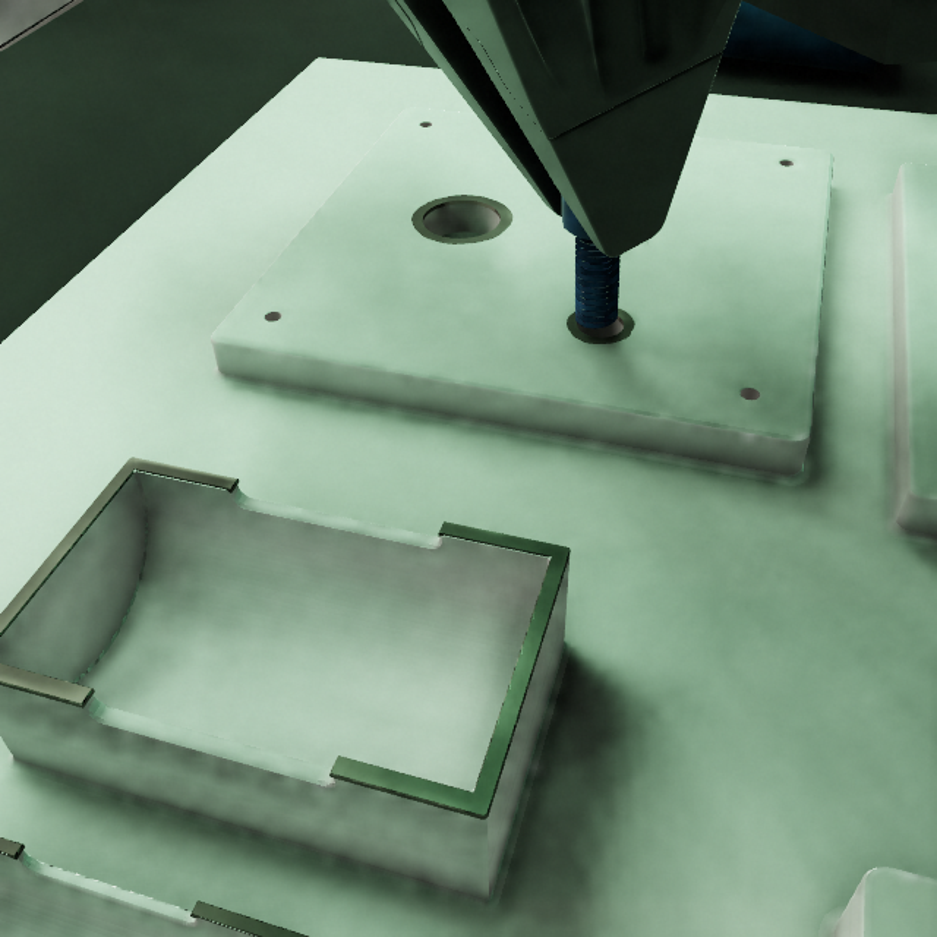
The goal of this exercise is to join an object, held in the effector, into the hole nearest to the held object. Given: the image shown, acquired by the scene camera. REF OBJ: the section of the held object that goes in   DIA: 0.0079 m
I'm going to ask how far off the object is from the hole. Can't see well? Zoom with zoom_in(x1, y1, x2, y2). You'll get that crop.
zoom_in(520, 220, 700, 400)
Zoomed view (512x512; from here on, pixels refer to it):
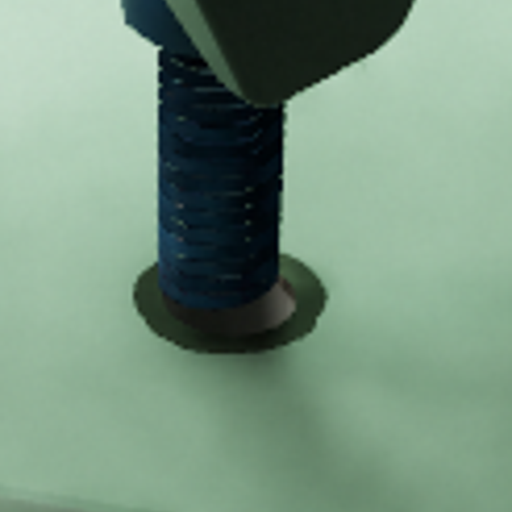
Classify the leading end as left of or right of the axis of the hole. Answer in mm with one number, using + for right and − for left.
-0.8
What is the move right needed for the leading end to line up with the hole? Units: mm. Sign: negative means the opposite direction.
0.8
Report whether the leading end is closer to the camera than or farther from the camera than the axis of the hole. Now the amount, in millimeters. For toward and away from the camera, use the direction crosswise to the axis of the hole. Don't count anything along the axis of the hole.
Closer, 1.8 mm
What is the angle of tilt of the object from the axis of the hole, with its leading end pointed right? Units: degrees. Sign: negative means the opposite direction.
2
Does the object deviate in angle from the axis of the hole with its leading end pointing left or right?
Right
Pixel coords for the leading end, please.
[217, 275]
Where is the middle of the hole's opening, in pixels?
[228, 296]
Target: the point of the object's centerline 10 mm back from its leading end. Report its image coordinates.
[220, 145]
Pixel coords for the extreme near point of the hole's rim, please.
[226, 335]
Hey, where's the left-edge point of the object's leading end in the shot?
[156, 273]
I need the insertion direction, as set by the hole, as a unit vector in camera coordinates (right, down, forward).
[0.03, 0.73, 0.68]
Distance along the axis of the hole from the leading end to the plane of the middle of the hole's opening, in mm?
2.8 mm
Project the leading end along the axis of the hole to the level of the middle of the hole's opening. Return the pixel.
[215, 311]
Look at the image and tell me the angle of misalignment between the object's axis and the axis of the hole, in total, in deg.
4 degrees
